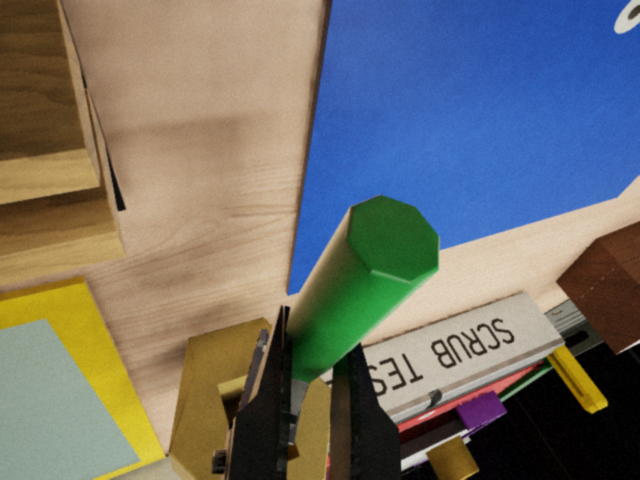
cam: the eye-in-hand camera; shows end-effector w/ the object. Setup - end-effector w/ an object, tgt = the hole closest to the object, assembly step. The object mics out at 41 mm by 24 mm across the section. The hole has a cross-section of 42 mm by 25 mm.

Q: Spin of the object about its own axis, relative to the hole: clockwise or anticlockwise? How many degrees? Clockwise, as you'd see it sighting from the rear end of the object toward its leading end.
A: Clockwise, 33°
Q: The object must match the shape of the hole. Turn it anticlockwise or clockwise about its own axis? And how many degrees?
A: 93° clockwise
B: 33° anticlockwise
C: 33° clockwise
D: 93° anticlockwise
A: B
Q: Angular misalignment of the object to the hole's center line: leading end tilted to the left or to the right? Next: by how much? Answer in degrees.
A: Left, 7°
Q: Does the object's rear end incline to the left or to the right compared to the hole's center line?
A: Right
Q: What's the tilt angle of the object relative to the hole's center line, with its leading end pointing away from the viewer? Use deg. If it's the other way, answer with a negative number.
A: 5
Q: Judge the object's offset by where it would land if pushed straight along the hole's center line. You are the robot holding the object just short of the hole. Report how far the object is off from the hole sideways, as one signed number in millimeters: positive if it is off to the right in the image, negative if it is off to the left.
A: +3 mm
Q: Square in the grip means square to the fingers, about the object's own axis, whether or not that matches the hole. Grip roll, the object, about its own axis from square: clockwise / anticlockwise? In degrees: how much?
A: Clockwise, 10°
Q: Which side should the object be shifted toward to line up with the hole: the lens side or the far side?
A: the lens side
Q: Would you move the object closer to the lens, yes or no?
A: Yes
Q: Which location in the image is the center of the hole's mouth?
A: (257, 419)
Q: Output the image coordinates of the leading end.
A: (275, 385)
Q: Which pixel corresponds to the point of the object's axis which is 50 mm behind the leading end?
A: (307, 344)
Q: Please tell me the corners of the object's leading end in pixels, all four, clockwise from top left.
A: (259, 330), (312, 346), (292, 445), (231, 430)
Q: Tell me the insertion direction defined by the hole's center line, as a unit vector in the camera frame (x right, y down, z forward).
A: [-0.20, 0.62, 0.76]
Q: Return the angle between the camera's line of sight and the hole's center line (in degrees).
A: 17°
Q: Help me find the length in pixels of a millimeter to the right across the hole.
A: 2.2
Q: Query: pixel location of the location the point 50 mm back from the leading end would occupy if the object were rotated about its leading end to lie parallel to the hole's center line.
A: (294, 327)
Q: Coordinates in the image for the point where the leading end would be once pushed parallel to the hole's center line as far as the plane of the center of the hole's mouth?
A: (267, 408)
